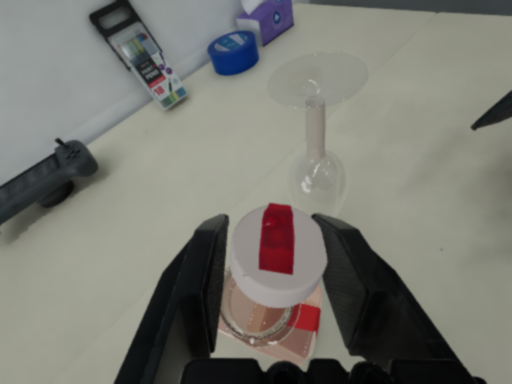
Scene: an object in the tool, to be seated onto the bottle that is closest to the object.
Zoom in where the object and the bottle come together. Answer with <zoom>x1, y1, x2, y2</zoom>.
<zoom>150, 164, 370, 384</zoom>
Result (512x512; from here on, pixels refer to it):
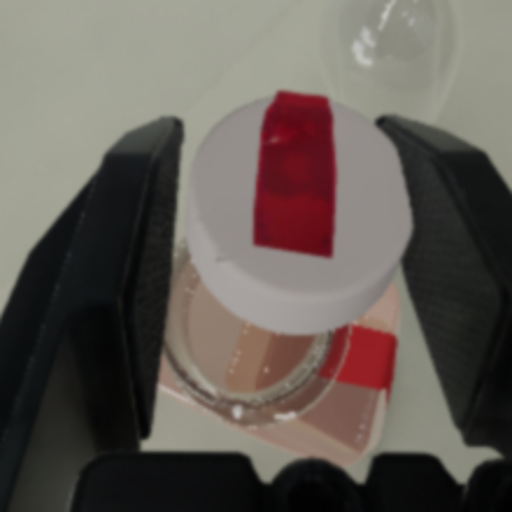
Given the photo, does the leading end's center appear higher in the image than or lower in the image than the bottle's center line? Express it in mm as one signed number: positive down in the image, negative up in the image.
-11.2
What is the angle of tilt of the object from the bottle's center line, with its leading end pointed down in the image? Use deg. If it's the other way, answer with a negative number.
5
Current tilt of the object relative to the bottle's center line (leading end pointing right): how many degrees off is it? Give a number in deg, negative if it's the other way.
-14
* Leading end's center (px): [293, 218]
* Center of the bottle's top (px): [239, 297]
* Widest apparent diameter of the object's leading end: 219 px
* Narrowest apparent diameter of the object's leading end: 202 px
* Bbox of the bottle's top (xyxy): [153, 210, 330, 404]
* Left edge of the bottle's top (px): [153, 302]
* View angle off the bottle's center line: 18°
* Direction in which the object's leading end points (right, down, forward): [-0.03, 0.64, 0.76]
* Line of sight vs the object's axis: 25°
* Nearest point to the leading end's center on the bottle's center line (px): [226, 285]
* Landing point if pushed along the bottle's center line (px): [300, 235]
